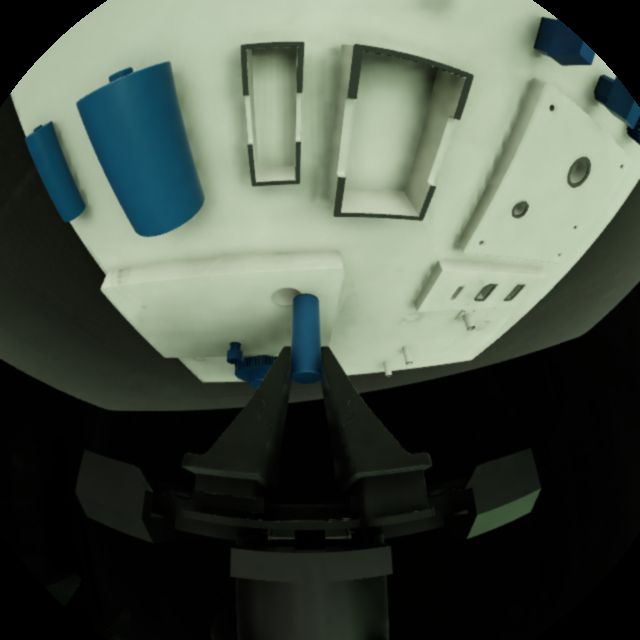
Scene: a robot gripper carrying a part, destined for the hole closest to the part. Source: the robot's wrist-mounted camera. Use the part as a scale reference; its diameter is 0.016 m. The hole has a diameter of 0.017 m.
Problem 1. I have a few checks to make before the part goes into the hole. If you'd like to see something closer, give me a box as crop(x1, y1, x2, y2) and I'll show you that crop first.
crop(230, 240, 390, 400)
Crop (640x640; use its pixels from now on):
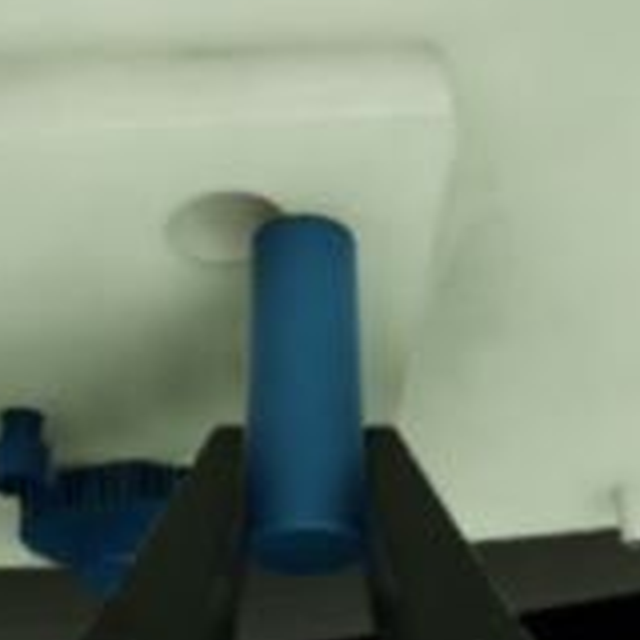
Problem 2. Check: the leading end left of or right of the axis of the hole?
right
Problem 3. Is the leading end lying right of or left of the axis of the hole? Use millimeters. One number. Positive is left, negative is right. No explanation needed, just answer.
-10.9
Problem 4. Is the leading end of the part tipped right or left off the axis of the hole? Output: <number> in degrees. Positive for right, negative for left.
4
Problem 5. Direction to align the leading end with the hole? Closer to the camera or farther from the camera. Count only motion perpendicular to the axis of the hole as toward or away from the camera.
closer
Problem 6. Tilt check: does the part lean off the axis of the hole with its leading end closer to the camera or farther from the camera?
farther
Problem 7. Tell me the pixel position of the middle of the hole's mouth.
[228, 228]
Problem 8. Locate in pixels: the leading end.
[303, 246]
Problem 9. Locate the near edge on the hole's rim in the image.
[224, 192]
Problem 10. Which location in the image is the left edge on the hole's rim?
[170, 232]
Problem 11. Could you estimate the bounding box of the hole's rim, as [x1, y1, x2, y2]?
[170, 192, 287, 261]
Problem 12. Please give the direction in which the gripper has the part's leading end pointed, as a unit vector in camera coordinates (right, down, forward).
[-0.03, -0.81, 0.59]
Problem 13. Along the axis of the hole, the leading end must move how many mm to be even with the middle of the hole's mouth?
1.3 mm
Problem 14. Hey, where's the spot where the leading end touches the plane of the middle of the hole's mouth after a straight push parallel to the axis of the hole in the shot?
[303, 239]
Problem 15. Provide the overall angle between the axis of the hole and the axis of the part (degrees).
6
